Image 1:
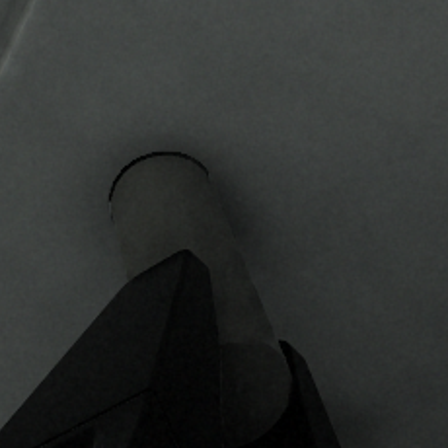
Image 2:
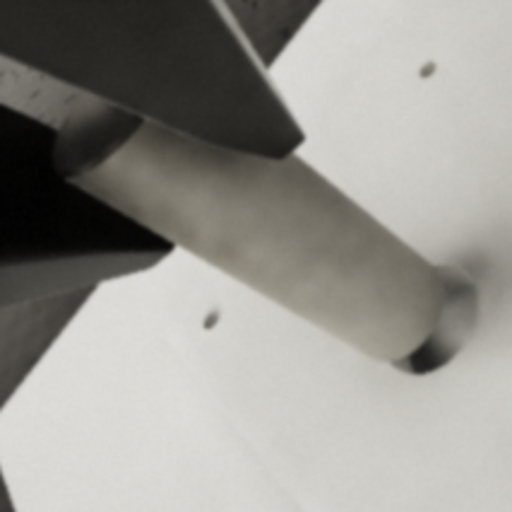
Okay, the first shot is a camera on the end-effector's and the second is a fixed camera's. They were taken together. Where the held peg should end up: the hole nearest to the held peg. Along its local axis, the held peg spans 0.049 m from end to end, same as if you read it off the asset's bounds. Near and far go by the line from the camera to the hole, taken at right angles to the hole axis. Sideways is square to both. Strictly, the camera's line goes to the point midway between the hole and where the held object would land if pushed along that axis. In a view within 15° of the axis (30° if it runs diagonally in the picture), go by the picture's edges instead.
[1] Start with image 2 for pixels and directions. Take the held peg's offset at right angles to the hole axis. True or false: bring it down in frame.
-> False
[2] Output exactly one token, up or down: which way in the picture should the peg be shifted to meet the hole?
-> up
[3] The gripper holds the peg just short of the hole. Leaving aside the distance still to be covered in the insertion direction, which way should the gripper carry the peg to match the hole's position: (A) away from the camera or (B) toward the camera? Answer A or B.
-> B
